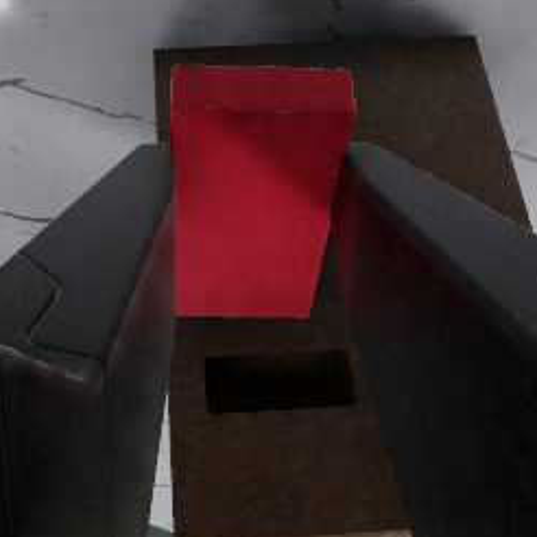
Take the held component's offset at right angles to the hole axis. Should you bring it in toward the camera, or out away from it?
In toward the camera
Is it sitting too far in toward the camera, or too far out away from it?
Too far out away from it
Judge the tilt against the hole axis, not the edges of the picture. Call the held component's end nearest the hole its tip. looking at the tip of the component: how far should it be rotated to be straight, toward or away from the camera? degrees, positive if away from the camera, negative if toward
+6°
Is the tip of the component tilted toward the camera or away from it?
toward
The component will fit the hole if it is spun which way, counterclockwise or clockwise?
counterclockwise
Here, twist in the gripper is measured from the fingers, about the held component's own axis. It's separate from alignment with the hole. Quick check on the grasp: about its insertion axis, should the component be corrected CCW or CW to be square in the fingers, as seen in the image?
CCW
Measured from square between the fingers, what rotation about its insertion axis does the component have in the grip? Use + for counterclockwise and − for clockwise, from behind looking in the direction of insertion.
-2°
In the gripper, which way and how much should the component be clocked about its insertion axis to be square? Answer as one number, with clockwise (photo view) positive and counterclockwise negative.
-2°
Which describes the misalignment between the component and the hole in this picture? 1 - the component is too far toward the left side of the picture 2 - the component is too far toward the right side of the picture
1
